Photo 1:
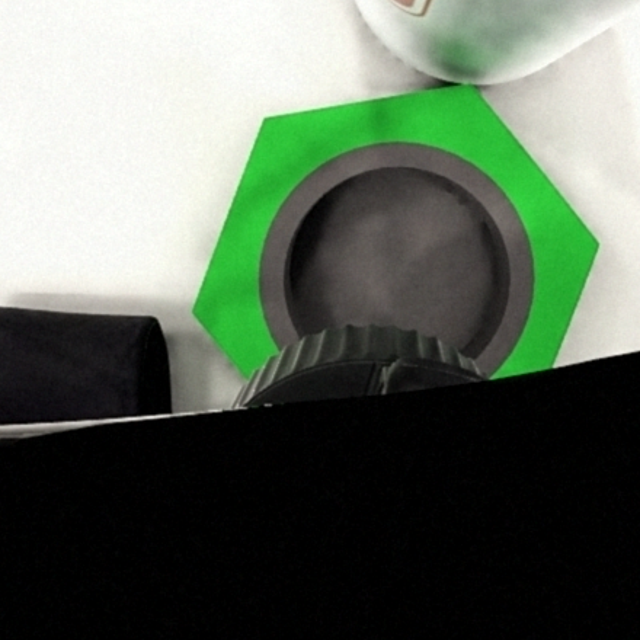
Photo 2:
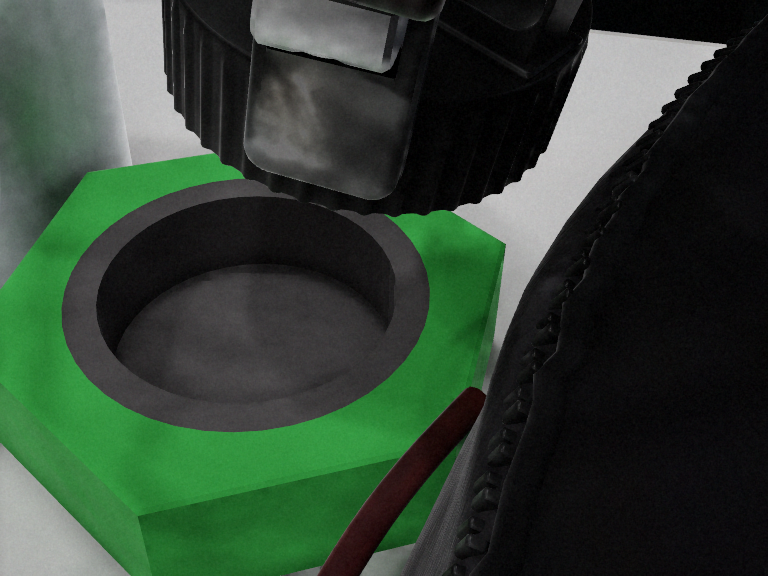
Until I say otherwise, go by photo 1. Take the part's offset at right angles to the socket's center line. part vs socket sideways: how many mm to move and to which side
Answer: 9.5 mm, right
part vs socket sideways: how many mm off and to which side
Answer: 9.5 mm, left
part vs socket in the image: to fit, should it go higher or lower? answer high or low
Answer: high
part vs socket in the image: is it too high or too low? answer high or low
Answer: low
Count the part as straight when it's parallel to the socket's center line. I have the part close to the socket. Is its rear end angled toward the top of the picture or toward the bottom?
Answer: Bottom
